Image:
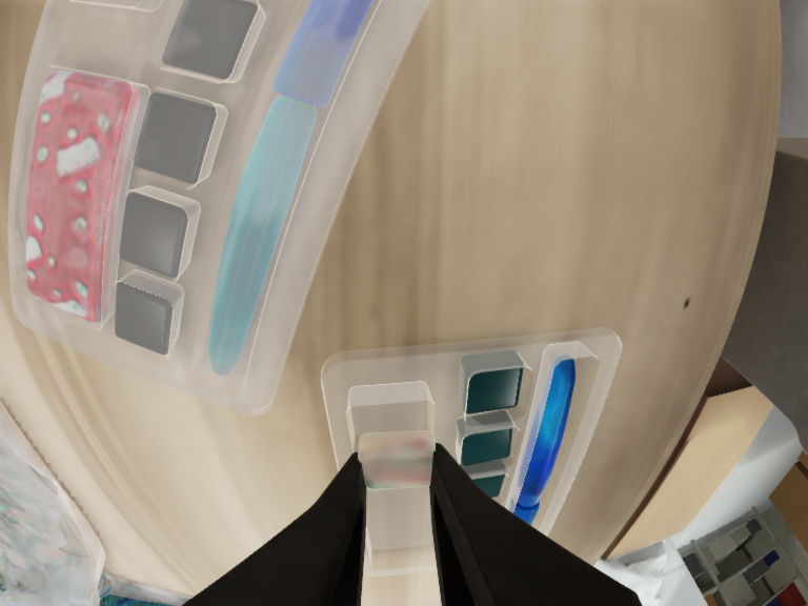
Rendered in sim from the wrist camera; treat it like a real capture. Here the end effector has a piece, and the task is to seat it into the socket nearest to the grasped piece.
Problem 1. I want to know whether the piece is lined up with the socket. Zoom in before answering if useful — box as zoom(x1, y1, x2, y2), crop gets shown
zoom(270, 330, 480, 540)
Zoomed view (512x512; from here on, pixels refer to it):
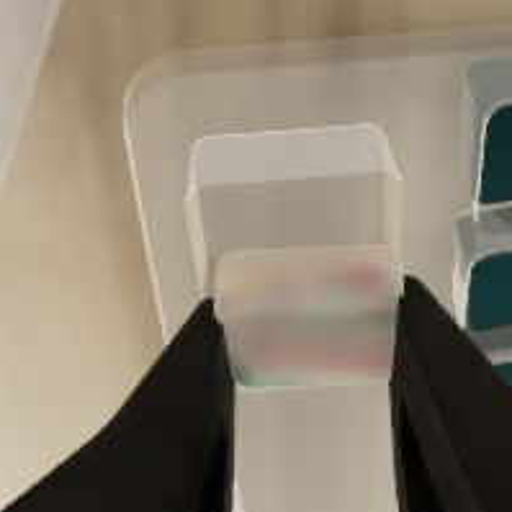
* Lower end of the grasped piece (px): (312, 285)
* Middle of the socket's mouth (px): (298, 253)
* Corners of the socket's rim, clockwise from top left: (181, 188), (406, 171), (399, 306), (202, 323)
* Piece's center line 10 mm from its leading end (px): (313, 356)
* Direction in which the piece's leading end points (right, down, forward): [-0.03, -0.58, 0.81]
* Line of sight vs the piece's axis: 56.5 degrees
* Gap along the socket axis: 0.0148 m
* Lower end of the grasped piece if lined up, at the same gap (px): (308, 334)
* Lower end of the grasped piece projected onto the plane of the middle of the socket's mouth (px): (300, 203)
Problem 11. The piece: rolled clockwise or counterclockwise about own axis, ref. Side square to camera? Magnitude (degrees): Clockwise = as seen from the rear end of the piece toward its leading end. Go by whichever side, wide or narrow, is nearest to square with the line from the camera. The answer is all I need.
Counterclockwise, 3.0 degrees
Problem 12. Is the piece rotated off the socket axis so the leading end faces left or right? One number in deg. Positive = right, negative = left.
5.4
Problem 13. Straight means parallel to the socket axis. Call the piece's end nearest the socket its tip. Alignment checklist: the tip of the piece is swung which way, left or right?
right
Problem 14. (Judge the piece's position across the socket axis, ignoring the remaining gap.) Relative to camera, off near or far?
Near
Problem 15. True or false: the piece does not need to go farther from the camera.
False
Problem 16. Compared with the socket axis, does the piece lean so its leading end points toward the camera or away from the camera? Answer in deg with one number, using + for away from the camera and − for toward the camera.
-8.3
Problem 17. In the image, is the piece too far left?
No
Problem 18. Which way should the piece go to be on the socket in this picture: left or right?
left
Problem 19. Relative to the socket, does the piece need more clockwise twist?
Yes.
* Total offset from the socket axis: 0.0096 m
